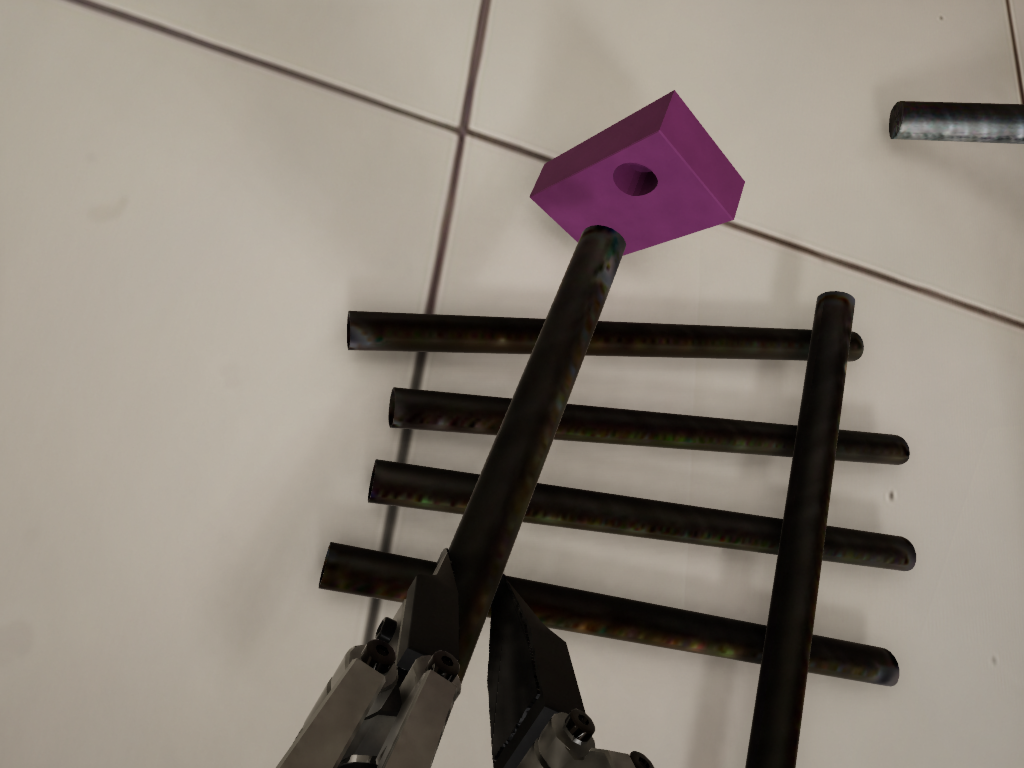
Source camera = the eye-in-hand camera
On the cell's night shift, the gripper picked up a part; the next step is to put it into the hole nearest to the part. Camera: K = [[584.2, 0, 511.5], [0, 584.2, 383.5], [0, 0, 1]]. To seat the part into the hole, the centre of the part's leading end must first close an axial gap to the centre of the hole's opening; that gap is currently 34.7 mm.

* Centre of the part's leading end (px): (603, 242)
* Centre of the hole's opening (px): (635, 180)
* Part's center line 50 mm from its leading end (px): (563, 342)
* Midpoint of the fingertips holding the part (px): (470, 566)
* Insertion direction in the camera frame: [0.36, -0.87, 0.35]
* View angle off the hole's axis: 48°
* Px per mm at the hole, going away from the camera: 1.7
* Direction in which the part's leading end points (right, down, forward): [0.36, -0.83, 0.43]
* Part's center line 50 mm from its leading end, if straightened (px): (562, 348)
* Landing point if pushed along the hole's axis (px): (628, 177)

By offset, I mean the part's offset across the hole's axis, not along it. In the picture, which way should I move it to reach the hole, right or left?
right

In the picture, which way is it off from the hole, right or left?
left

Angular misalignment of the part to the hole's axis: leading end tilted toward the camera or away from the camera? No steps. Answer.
Away

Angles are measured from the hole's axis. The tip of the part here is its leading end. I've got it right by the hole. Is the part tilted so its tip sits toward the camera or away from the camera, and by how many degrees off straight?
Tip away from the camera, 5°
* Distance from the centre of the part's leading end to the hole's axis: 3.0 mm
